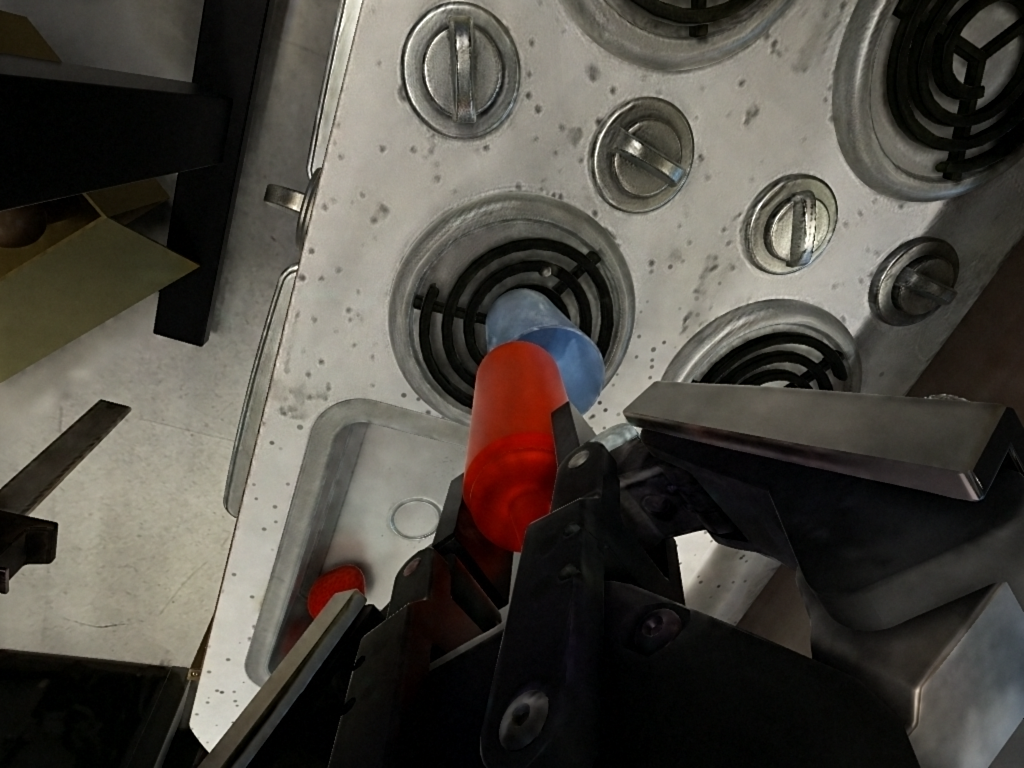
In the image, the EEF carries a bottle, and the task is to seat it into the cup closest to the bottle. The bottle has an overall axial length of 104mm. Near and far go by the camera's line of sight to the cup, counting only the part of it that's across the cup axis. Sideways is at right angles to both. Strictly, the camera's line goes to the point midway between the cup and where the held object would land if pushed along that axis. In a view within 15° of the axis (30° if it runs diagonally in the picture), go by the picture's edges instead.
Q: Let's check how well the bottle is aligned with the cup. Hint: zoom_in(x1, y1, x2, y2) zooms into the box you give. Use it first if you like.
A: zoom_in(330, 300, 660, 630)
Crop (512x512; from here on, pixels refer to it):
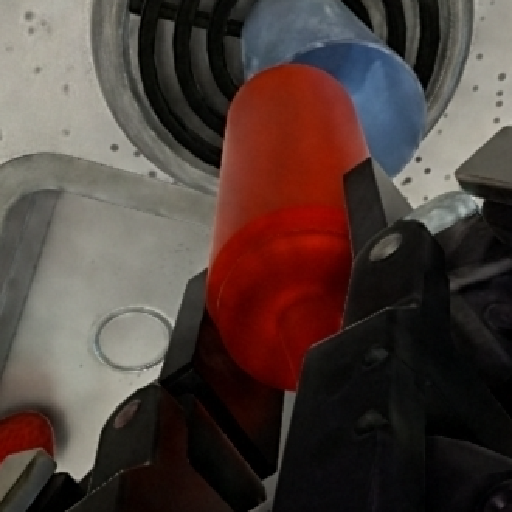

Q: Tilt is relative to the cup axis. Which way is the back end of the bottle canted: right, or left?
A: It's canted left.

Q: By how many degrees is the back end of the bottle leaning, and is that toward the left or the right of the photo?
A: 5°, toward the left.

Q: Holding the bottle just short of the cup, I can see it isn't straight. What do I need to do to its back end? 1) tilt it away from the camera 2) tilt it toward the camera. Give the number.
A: 1

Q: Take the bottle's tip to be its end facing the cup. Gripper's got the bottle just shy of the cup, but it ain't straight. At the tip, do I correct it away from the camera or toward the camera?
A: Toward

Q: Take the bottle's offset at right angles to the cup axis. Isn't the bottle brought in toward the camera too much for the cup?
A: Yes

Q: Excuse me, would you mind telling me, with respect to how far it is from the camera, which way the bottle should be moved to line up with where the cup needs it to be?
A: Farther from the camera
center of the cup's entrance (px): x=338, y=124
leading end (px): x=291, y=124
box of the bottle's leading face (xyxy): [227, 62, 356, 183]
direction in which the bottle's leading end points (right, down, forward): [-0.02, -0.36, 0.93]
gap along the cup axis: 5 mm
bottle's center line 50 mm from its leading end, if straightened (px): x=331, y=230
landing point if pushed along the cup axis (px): x=288, y=115
